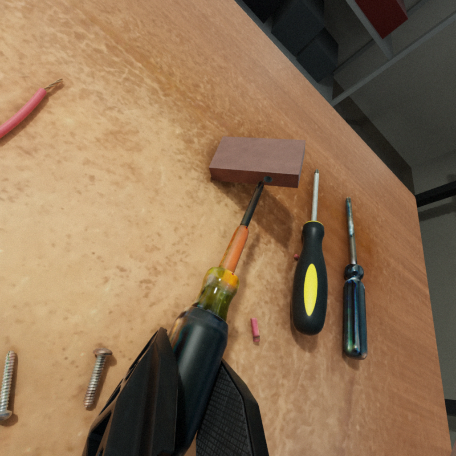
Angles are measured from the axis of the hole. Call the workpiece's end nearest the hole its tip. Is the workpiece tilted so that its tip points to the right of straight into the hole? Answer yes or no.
yes
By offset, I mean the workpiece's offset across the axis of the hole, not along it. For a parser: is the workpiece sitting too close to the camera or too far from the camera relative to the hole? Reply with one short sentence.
It is too close to the camera.
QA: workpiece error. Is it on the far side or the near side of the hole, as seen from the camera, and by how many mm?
Near side, 3.0 mm
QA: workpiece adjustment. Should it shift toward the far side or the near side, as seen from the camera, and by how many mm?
Far side, 3.0 mm
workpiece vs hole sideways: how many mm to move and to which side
3.3 mm, right
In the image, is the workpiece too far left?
Yes
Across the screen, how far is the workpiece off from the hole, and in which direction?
3.3 mm to the left
